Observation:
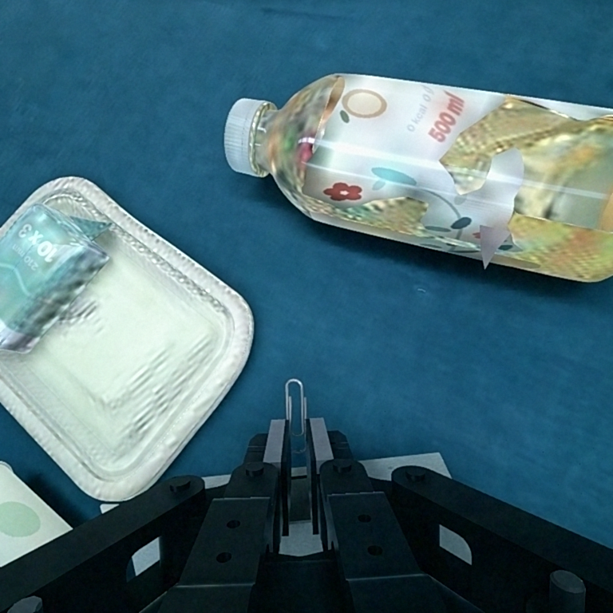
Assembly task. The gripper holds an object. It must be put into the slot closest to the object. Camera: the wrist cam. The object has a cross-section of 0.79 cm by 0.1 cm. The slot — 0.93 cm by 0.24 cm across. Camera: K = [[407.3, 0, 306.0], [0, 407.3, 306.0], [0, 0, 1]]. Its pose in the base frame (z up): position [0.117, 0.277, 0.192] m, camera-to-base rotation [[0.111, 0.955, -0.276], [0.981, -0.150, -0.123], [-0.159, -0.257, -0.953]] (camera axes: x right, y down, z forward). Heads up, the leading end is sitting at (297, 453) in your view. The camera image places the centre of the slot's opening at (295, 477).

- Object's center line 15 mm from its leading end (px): (296, 414)
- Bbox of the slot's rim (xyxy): [283, 474, 307, 480]
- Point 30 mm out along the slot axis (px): (282, 403)
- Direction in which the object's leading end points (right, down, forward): [0.03, 1.00, 0.09]
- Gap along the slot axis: 12 mm
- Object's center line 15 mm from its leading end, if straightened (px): (291, 415)
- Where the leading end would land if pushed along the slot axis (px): (302, 482)
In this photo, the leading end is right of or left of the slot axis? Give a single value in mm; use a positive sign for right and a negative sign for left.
2
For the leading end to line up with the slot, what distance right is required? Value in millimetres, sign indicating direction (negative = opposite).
-2
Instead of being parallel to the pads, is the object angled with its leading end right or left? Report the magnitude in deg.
0°
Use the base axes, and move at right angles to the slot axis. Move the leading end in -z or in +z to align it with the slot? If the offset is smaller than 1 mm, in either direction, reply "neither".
-z
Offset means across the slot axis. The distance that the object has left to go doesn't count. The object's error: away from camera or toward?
Toward the camera.
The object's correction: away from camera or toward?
Away from the camera.
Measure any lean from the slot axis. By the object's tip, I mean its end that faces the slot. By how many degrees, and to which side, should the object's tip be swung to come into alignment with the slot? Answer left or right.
8 degrees, right
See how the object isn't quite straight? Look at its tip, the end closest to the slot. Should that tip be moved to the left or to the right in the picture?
Right
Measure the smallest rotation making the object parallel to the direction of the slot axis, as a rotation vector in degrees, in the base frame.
[3, 1, 7]
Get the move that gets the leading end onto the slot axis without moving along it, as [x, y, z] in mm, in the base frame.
[-1.6, -3.3, -3.9]
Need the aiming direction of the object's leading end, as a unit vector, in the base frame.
[0.93, -0.13, -0.35]
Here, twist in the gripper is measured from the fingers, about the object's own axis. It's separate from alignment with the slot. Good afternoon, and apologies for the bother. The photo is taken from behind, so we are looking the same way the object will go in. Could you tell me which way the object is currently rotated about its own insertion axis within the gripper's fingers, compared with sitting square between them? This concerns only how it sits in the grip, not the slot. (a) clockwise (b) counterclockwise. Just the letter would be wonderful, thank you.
a
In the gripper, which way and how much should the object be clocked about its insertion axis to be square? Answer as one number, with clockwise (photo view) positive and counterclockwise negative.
-17°
